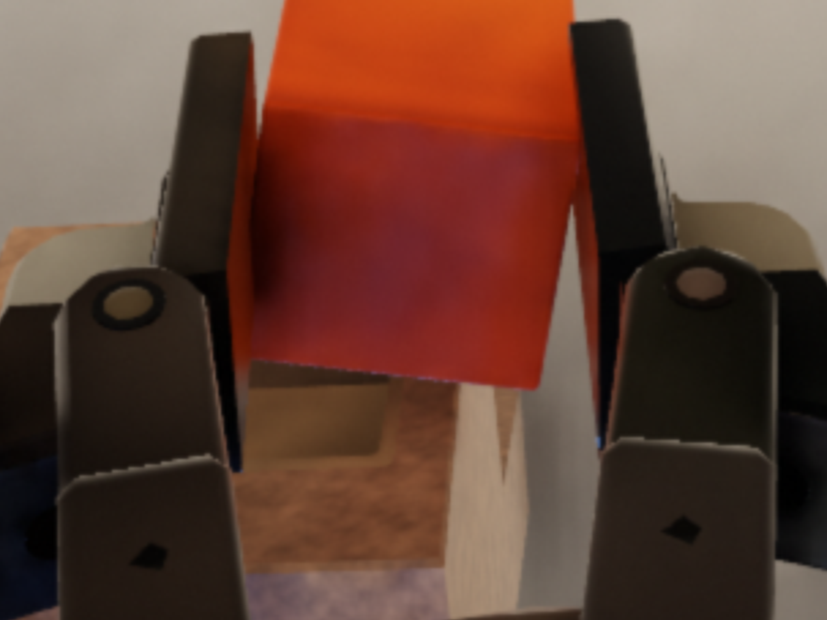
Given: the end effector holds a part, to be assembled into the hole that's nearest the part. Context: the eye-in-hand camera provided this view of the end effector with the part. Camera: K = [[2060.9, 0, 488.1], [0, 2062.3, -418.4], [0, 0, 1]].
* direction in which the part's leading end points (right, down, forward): [-0.13, 0.94, 0.32]
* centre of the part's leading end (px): (394, 279)
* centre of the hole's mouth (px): (248, 355)

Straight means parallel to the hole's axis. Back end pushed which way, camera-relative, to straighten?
Away from the camera.

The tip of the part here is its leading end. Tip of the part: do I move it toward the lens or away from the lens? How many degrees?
Toward the lens, 3°

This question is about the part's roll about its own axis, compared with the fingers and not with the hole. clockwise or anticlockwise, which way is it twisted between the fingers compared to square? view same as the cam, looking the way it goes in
clockwise

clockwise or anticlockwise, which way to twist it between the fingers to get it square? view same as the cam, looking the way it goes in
anticlockwise

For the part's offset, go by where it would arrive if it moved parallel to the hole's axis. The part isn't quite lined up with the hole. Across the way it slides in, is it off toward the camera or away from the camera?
toward

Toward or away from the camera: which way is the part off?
Toward the camera
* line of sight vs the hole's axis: 53 deg
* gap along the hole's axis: 14.3 mm
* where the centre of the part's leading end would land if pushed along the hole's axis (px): (407, 393)
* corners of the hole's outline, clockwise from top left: (135, 268), (406, 257), (379, 456), (68, 466)

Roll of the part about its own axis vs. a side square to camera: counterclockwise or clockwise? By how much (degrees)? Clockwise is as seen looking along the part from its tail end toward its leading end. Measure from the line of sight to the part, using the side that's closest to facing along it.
counterclockwise, 2 deg

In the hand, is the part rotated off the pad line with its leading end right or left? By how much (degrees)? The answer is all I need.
left, 9 deg
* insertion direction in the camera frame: [0.08, 0.95, 0.31]
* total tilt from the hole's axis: 12 deg
